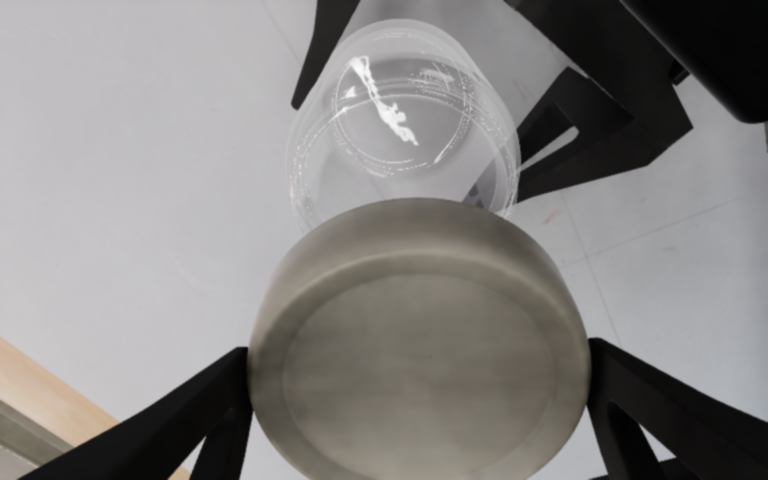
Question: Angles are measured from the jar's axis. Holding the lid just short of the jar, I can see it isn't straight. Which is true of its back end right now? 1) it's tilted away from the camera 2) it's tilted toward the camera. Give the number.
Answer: 2
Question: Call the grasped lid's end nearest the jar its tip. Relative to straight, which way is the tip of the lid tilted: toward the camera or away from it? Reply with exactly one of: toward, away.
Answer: away
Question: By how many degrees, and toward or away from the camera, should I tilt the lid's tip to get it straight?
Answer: 9 degrees, toward the camera.
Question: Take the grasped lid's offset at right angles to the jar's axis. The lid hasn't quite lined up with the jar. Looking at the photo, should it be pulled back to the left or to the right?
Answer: It should be pulled back to the left.
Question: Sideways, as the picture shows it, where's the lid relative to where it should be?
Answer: Too far right
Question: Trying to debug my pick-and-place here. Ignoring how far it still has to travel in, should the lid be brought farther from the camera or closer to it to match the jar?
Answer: Closer
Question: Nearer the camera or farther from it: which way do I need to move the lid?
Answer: Nearer the camera.
